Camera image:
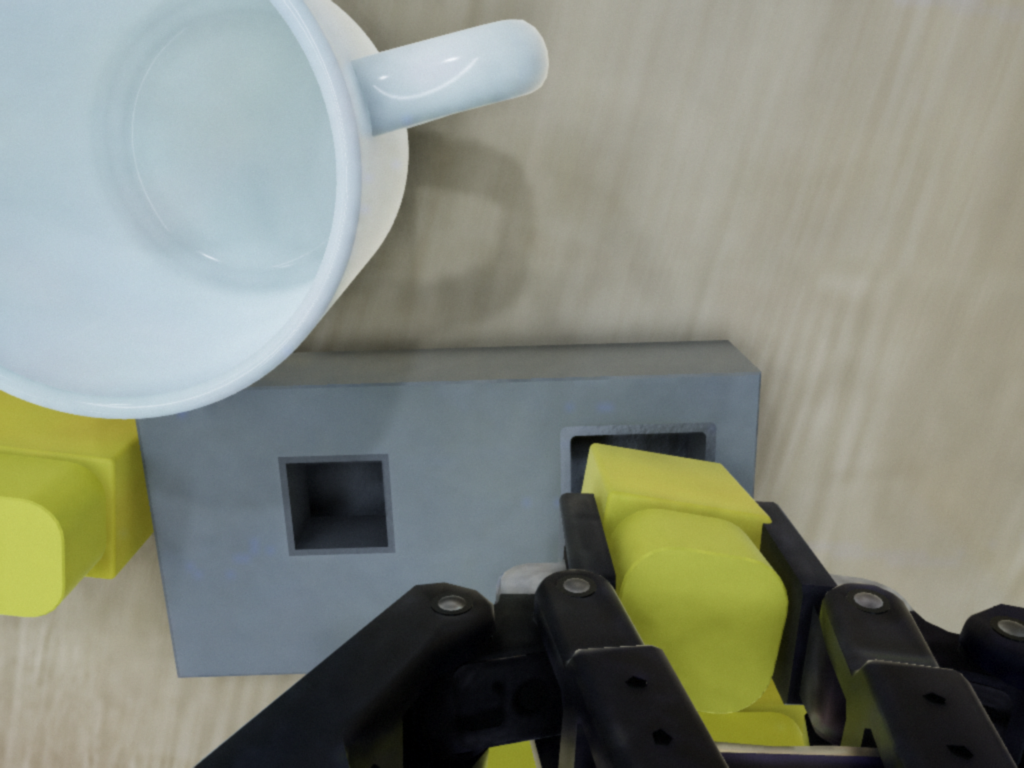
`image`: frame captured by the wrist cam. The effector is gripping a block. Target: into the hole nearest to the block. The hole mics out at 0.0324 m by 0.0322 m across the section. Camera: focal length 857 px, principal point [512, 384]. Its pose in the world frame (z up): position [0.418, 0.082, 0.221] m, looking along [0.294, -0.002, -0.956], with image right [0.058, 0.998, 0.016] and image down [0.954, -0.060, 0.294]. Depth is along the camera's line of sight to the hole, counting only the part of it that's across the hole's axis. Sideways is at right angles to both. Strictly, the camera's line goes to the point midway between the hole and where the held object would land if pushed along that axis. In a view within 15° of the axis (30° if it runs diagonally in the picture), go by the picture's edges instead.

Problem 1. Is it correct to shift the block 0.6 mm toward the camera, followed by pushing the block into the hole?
No. Tilt the block's back end 7° away from the camera, pivoting on its leading end. Roll it 11° counterclockwise, as seen from its back end. Then make that move, and guide it straight in.

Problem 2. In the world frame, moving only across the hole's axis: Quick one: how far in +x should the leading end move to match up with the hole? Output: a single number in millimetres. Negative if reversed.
-0.6

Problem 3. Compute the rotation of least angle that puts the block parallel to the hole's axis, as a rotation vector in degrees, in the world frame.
[-1, 7, 0]

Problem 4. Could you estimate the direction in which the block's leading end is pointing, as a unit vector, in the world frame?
[0.13, 0.01, -0.99]

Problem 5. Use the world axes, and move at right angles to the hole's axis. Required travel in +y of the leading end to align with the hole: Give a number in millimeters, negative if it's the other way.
-0.1

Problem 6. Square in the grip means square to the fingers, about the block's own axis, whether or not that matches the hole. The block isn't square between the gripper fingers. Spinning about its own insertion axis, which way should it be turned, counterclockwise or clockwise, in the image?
counterclockwise
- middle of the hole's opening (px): [637, 496]
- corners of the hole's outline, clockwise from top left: [570, 436], [706, 431], [701, 554], [571, 558]
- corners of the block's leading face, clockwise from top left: [590, 441], [724, 463], [696, 591], [566, 570]
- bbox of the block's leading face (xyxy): [566, 441, 724, 591]
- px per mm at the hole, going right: 4.1
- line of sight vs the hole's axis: 26°
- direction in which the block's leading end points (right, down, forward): [0.00, -0.17, 0.99]
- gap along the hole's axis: 10.2 mm
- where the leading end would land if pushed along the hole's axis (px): [637, 498]
